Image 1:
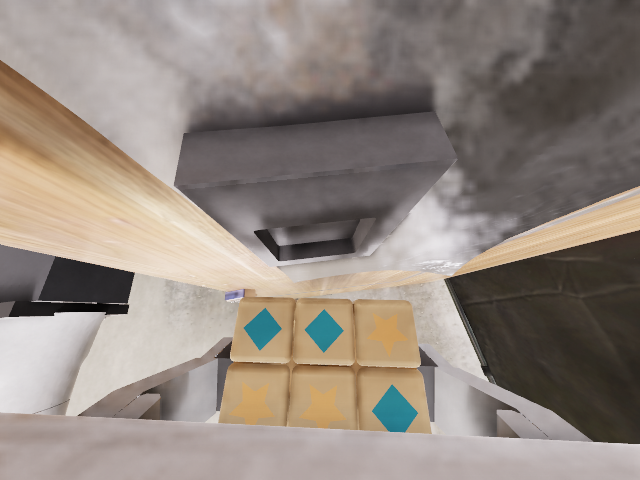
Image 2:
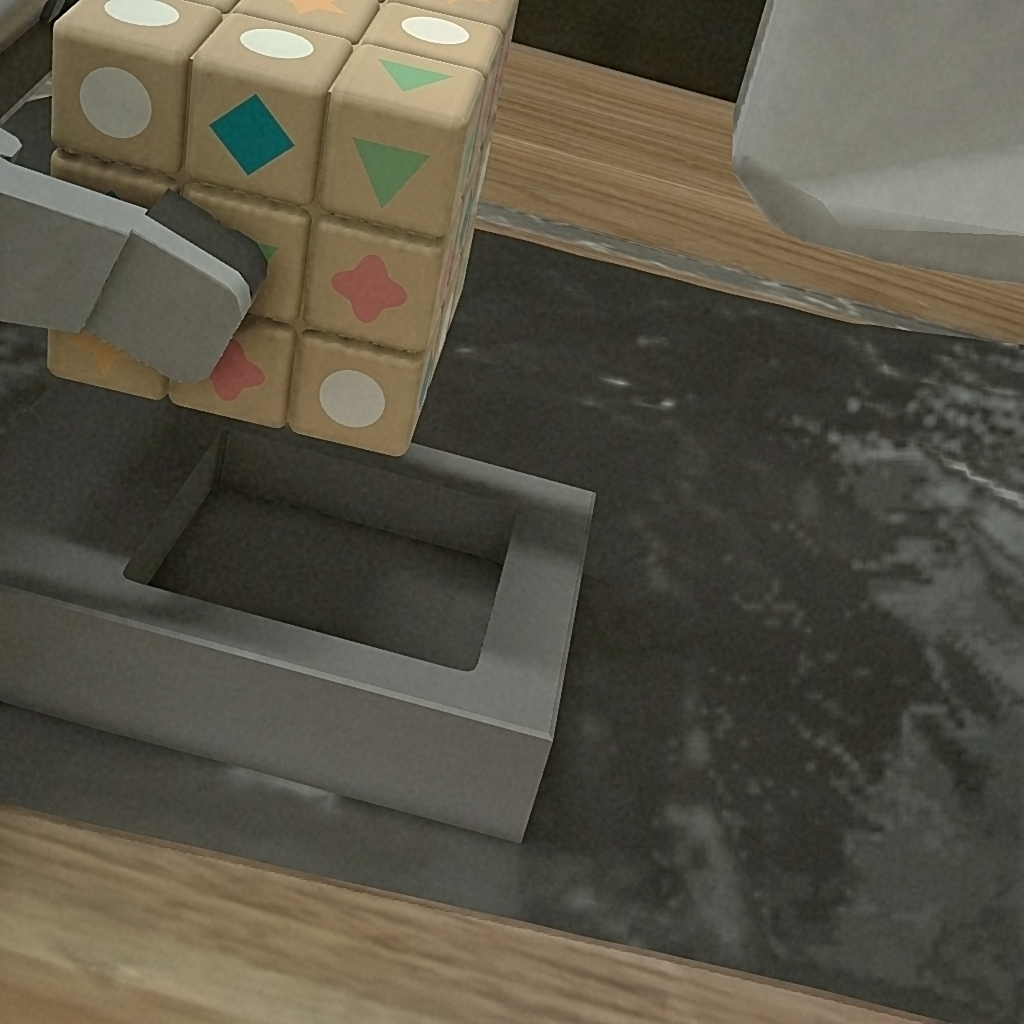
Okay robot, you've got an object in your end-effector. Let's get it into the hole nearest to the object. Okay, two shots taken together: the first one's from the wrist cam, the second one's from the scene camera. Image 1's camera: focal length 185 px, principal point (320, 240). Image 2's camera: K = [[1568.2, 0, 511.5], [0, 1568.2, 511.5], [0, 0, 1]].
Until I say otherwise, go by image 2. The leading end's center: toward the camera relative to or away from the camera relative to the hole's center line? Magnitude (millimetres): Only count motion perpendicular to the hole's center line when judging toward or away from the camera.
away, 3.1 mm

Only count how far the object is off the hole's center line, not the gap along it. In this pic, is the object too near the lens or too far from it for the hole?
Too far

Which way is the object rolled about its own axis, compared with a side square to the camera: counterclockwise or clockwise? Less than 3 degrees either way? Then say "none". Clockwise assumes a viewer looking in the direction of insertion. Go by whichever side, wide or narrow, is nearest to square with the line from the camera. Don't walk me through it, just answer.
clockwise

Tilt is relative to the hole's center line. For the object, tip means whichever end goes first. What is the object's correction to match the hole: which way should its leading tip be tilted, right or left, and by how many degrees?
Left, 3 degrees

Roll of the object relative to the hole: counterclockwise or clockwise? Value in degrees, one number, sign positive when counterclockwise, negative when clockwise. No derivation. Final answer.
1

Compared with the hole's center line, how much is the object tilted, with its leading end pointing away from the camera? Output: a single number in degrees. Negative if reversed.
8

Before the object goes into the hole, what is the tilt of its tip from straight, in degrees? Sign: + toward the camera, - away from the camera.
-8°

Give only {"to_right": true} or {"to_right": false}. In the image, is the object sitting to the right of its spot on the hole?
{"to_right": false}

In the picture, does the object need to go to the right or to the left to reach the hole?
It needs to go to the right.
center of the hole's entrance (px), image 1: (316, 244)
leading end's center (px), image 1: (324, 302)
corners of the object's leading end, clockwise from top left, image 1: (239, 295), (412, 299), (371, 306), (278, 304)
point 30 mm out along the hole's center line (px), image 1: (322, 294)
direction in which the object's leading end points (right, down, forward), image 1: [0.02, -0.93, 0.38]
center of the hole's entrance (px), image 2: (337, 539)
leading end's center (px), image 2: (271, 332)
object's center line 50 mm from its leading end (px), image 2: (304, 42)
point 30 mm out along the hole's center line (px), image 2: (369, 388)
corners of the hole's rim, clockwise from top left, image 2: (223, 427), (519, 507), (474, 674), (117, 577)
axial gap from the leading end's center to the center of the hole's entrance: 34.9 mm
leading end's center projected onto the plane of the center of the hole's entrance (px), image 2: (239, 511)
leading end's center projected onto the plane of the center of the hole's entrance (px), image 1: (316, 233)
